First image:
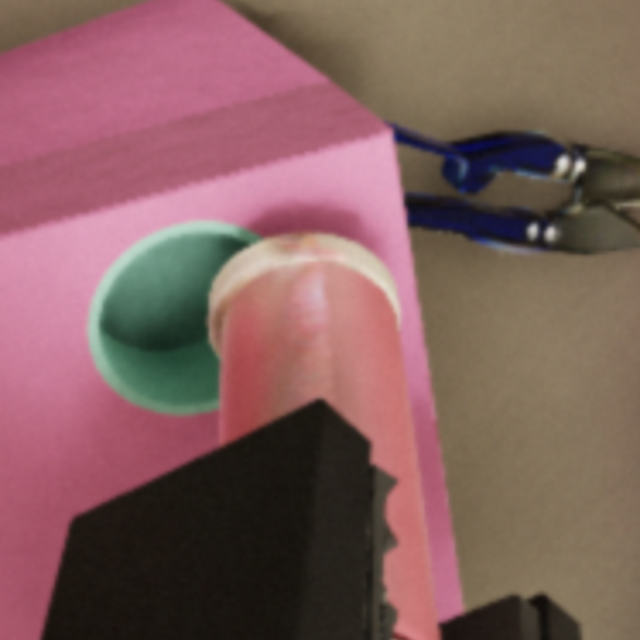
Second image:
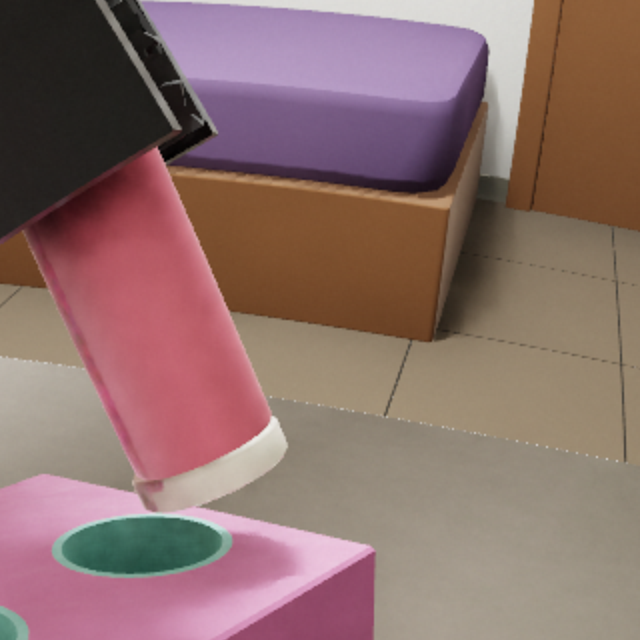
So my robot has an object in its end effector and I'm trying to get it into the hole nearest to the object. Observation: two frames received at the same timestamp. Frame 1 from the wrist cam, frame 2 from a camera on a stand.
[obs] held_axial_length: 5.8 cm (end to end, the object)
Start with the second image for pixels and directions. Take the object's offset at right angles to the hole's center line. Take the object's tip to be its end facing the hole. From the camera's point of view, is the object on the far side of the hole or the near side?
The near side
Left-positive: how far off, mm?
-10.6 mm
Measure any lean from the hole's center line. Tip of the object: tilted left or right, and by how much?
Right by 21°
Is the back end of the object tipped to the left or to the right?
left
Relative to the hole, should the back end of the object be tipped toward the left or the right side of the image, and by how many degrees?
Toward the right side, 21 degrees
